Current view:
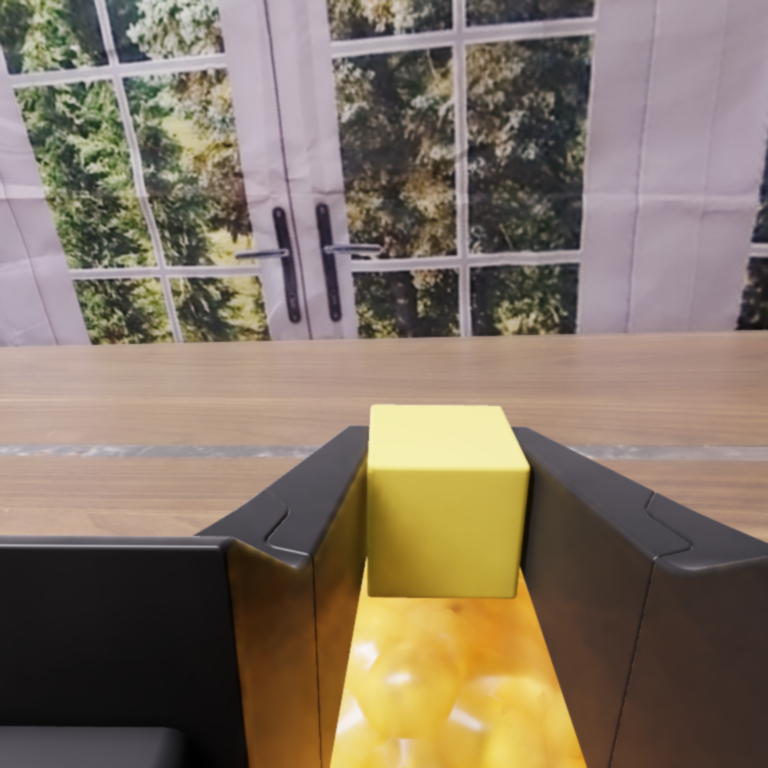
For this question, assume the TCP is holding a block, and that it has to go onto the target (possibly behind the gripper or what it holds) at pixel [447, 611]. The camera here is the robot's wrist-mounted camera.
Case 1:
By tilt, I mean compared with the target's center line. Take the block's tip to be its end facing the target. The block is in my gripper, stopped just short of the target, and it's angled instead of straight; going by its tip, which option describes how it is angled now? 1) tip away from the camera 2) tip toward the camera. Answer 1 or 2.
2

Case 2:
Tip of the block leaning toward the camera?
Yes

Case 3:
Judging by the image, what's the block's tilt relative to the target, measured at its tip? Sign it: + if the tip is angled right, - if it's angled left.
-5°

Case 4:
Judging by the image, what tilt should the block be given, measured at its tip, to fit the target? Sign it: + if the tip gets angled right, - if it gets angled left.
5°

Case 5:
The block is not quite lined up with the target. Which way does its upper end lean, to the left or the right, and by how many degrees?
To the right, 5°

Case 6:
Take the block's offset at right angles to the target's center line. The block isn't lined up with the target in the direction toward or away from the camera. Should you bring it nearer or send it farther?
Farther

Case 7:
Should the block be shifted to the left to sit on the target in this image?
No

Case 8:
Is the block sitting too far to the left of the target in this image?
Yes

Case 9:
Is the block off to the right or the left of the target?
It's off to the left.
